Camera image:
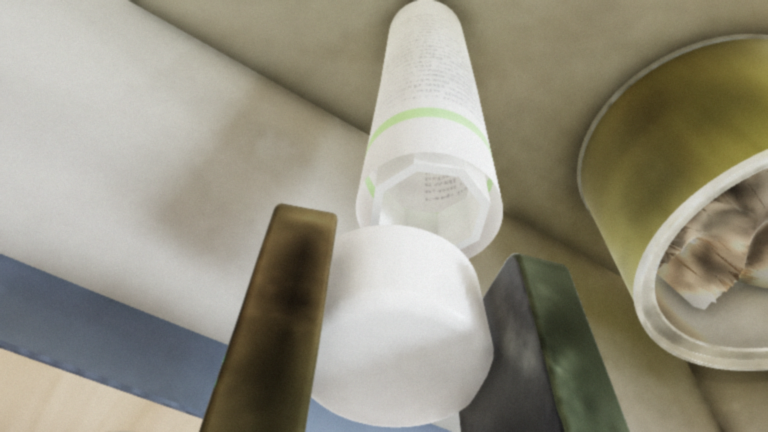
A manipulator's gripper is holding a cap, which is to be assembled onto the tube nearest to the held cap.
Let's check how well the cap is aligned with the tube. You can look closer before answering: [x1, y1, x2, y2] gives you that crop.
[240, 122, 550, 432]
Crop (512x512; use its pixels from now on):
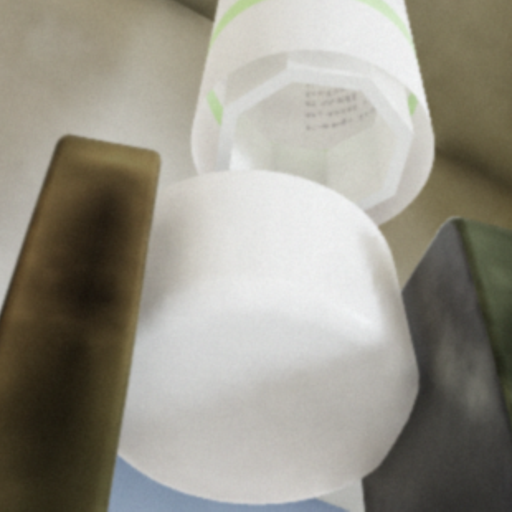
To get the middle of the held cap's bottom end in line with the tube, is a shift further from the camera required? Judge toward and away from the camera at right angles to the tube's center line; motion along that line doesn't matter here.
No
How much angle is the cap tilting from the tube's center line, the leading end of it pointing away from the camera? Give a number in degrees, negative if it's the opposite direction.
4
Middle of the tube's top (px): (311, 153)
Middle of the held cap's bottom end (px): (251, 282)
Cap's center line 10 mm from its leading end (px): (252, 372)
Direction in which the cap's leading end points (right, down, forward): [0.01, -0.55, 0.84]
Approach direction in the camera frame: [0.06, -0.60, 0.80]
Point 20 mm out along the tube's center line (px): (316, 306)
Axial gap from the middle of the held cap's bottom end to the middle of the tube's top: 14.3 mm
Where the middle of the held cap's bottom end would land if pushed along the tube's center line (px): (257, 179)
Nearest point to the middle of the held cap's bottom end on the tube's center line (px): (314, 255)
